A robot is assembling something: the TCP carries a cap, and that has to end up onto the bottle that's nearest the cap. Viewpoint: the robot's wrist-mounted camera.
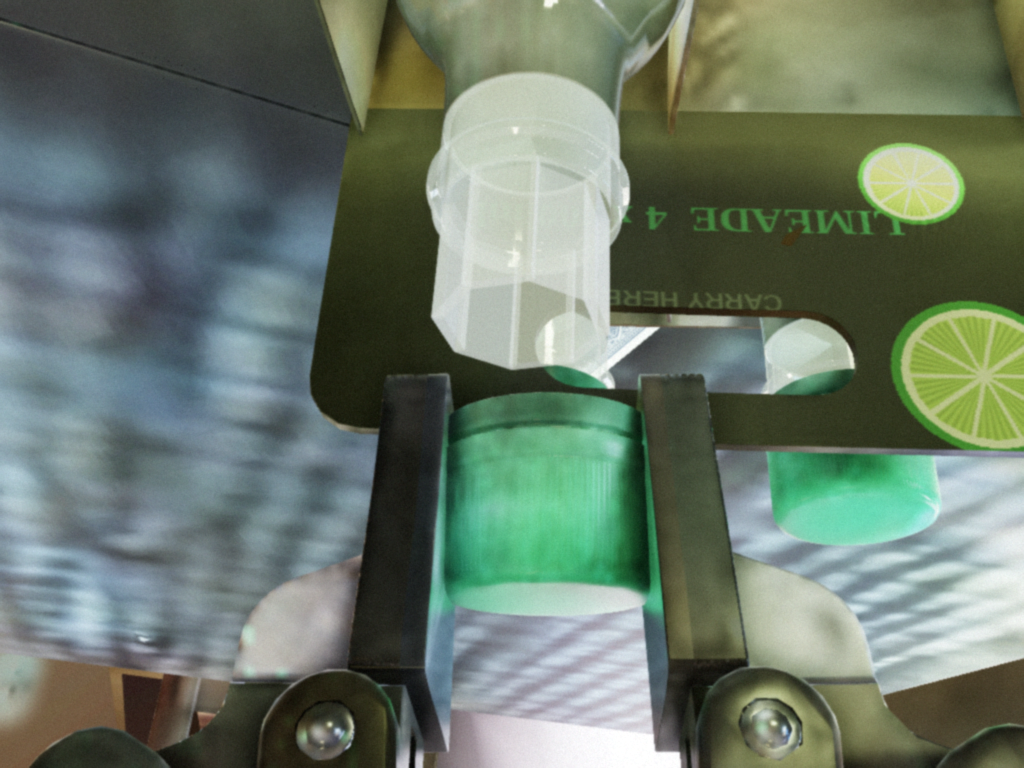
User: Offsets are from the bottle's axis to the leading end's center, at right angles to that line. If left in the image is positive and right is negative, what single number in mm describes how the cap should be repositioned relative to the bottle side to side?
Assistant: +4 mm

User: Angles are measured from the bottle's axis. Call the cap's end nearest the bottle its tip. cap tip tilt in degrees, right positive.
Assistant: -2

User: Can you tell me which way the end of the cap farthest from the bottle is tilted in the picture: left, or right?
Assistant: Right

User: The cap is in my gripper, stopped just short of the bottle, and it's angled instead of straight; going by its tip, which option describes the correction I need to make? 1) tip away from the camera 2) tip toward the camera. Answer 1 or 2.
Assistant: 1

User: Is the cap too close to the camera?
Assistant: No.

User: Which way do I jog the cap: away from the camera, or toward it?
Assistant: toward

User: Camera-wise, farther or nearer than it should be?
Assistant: Farther
